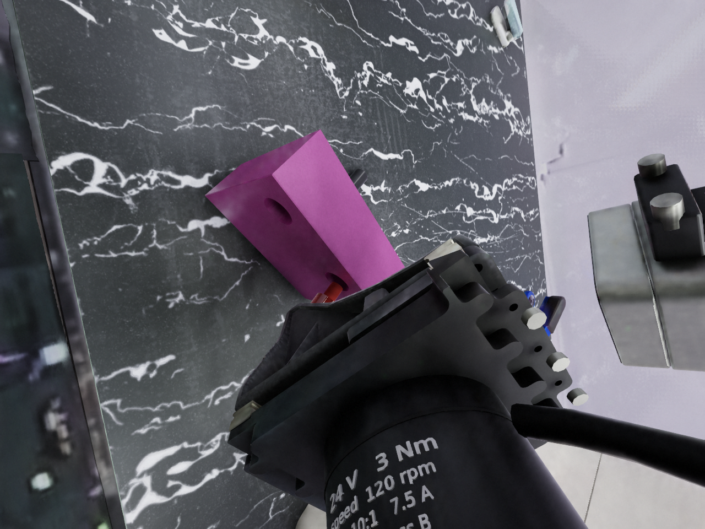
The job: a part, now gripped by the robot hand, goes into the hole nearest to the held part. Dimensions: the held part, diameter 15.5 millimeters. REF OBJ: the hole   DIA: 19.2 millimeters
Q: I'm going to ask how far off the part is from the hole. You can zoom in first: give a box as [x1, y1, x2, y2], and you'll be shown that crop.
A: [280, 240, 380, 340]
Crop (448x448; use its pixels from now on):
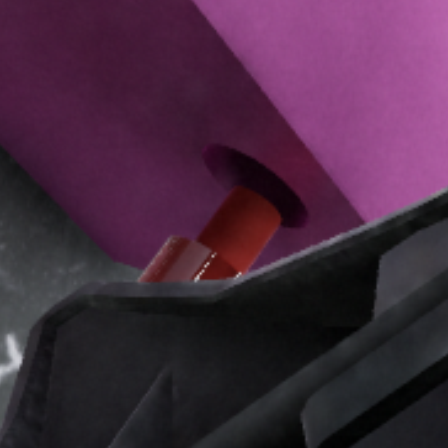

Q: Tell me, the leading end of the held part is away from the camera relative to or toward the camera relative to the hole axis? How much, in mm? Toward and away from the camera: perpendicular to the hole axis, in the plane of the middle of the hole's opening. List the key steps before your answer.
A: Leading end at (256, 205), hole at (255, 187)
Gap along the axis ≈ 1.0 mm
Pushed straight in, it lands at (260, 200)
Its miss has a component of 7.6 px away from the camera
Scale that way ≈ 2.25 px/mm
Offset = 7.6 / 2.25 = 3.4 mm
=> away, 3.4 mm

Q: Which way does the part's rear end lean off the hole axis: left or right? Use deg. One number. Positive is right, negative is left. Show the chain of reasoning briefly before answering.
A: Leading end at (256, 205)
10 mm back along its center line: (219, 257)
If it were straight, that would be at (218, 257)
The difference has a component of 0.5 px right
At about 6.79 px/mm, that's 0.5 / 6.79 = 0.1 mm
Its rear end leans asin(0.1 / 10) = 1° that way, so its leading end points left
=> 1

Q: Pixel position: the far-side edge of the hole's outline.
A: (242, 204)

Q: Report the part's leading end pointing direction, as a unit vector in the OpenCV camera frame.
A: [0.53, -0.73, 0.43]

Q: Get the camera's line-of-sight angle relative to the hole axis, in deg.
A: 70 degrees

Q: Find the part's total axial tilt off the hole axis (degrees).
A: 1 degree
